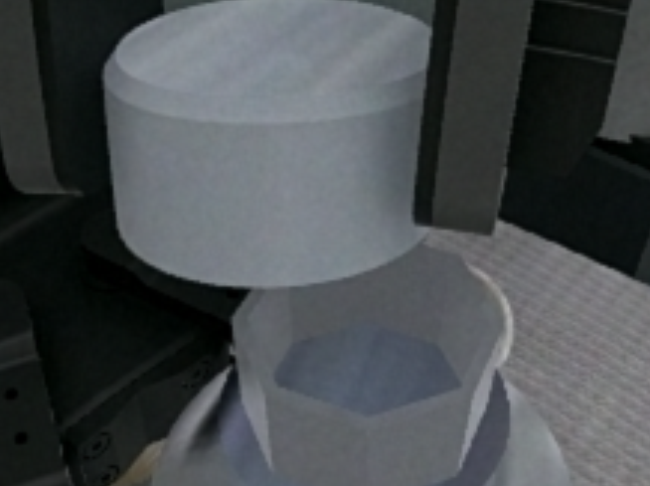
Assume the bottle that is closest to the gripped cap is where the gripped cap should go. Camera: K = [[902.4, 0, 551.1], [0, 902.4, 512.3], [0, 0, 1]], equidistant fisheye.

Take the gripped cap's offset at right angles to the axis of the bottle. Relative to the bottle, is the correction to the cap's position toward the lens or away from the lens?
Toward the lens

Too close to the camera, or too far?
Too far.

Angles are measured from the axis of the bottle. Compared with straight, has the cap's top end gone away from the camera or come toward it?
Away

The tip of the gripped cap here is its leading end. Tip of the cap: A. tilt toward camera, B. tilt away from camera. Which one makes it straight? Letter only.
B

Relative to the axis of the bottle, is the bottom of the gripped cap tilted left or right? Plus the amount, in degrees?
left, 1°

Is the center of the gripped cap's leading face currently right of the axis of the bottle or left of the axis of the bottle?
left

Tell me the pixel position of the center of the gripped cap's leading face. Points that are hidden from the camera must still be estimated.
(276, 199)

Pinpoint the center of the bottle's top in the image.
(368, 317)

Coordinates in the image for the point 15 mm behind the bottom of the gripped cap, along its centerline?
(278, 55)

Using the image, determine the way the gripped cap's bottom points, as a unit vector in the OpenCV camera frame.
[-0.17, 0.67, 0.73]

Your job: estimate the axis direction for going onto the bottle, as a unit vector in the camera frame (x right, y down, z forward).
[-0.19, 0.52, 0.84]
